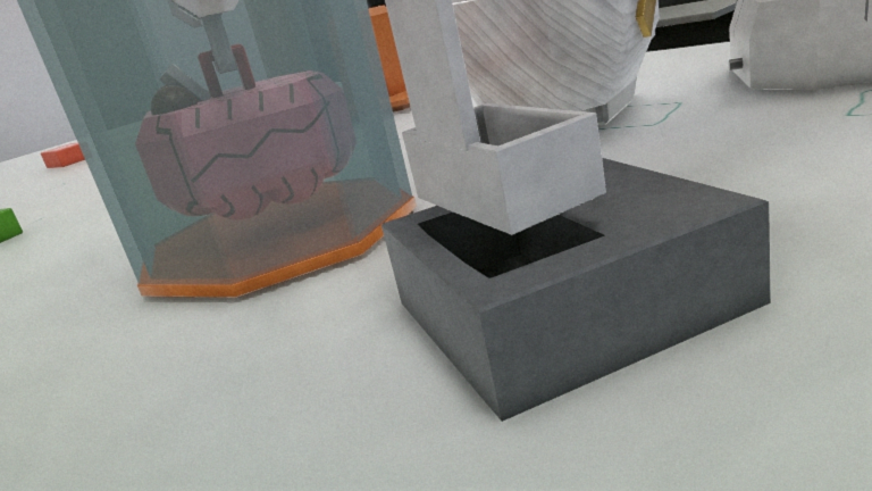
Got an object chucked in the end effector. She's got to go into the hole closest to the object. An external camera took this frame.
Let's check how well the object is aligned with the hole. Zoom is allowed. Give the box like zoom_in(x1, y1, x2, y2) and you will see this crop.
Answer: zoom_in(320, 0, 730, 410)
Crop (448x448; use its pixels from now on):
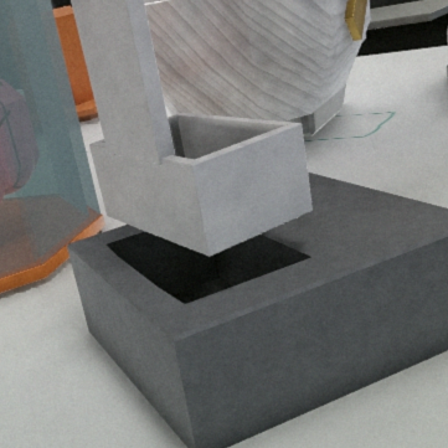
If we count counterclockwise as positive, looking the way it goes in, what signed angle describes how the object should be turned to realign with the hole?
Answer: -7.4°
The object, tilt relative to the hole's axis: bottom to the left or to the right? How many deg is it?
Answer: 0.8° right
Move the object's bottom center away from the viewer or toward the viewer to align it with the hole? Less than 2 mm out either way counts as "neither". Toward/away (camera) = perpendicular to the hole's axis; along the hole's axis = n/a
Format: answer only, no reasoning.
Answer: neither
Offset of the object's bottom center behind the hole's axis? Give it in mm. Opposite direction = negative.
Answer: 1
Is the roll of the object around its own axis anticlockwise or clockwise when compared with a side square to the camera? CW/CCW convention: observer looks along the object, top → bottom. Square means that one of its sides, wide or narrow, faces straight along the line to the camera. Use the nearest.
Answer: anticlockwise
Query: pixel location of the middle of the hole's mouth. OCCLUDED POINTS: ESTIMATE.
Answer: (196, 250)
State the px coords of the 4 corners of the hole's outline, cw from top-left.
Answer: (103, 245), (207, 210), (312, 257), (181, 305)
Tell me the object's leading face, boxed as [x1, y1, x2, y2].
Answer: [106, 182, 314, 257]
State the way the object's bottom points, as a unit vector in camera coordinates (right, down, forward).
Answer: [0.22, 0.90, 0.38]
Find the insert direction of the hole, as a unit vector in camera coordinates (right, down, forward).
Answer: [0.21, 0.91, 0.37]
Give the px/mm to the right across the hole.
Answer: 5.1
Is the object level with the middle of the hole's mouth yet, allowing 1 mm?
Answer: no
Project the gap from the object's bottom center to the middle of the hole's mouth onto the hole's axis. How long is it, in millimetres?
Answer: 7 mm
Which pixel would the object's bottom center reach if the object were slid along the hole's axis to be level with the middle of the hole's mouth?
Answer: (207, 247)
